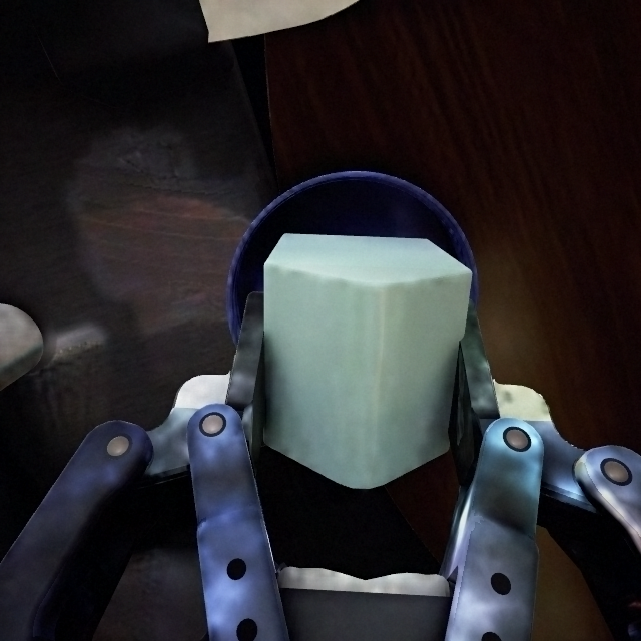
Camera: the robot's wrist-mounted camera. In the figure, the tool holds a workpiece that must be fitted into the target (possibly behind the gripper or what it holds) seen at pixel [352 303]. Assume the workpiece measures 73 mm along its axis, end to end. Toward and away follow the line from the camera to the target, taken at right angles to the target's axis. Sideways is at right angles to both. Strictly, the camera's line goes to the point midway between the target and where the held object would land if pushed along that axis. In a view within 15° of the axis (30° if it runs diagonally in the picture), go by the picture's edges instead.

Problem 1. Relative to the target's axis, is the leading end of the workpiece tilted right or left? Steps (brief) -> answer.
Leading end at [351, 305]
50 mm back along its center line: [359, 355]
If it were straight, that would be at [368, 351]
The difference has a component of 10.2 px left
At about 3.77 px/mm, that's 10.2 / 3.77 = 2.7 mm
Its tail end leans asin(2.7 / 50) = 3° that way, so its leading end points right
So: right
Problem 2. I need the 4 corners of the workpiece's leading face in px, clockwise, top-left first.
[282, 232], [428, 238], [414, 372], [280, 366]
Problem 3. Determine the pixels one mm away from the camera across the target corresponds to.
2.6
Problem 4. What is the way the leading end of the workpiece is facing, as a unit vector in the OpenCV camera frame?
[0.02, -0.30, 0.95]
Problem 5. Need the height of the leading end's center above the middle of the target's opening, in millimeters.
2.1 mm
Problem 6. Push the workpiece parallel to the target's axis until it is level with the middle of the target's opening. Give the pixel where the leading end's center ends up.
[350, 304]
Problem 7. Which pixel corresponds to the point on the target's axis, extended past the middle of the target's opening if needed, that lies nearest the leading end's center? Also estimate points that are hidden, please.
[353, 304]
